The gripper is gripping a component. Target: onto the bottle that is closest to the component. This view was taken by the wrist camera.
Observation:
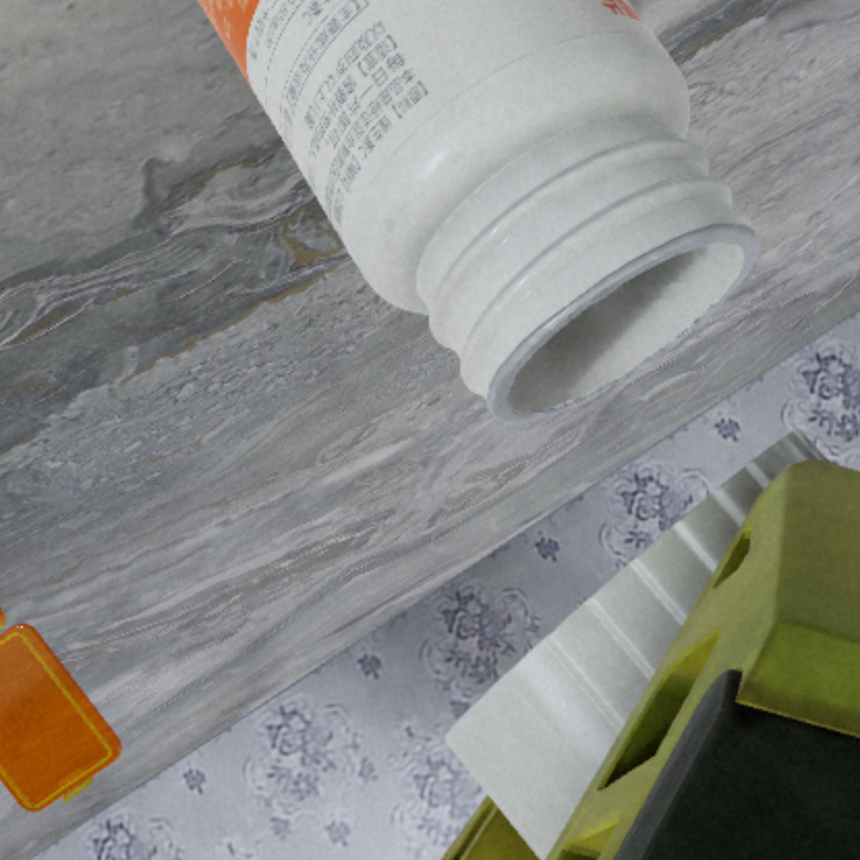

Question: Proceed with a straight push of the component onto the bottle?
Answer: No. Tilt the component's rear end 8.0 degrees left and 4.1 degrees to the near side, pivoting on its leading end. Shift the component 13.8 mm right and 18.4 mm to the far side. Then guide it straight on.
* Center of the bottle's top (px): (627, 333)
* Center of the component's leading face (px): (625, 582)
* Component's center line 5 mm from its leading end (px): (662, 625)
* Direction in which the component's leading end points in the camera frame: [-0.64, -0.73, 0.22]
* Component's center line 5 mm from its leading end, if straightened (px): (655, 630)
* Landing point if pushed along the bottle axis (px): (487, 362)
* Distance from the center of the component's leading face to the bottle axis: 23.0 mm
